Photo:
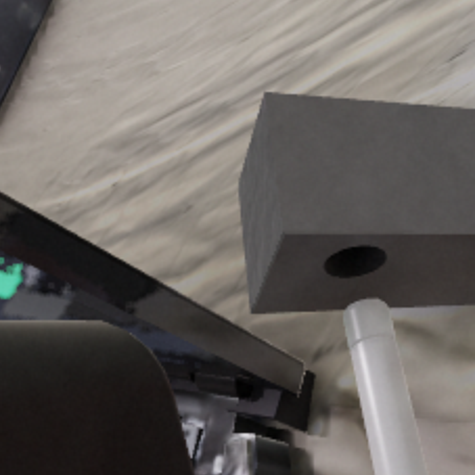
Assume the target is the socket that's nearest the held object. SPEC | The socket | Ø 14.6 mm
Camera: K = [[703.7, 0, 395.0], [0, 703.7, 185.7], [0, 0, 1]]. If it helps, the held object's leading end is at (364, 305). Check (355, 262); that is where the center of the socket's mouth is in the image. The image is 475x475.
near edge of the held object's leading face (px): (362, 296)
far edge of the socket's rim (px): (358, 276)
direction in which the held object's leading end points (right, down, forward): [-0.22, -0.82, 0.52]
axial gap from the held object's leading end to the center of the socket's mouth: 8.8 mm
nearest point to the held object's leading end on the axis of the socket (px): (362, 296)
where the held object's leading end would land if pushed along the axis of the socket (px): (357, 271)
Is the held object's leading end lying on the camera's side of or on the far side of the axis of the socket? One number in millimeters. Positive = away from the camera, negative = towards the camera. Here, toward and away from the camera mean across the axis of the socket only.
5.0
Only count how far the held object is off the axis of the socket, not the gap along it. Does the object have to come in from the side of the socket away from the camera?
Yes
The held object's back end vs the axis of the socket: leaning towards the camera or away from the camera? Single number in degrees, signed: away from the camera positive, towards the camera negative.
1.2
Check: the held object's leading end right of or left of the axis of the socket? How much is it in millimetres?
0.1 mm right
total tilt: 1.7°
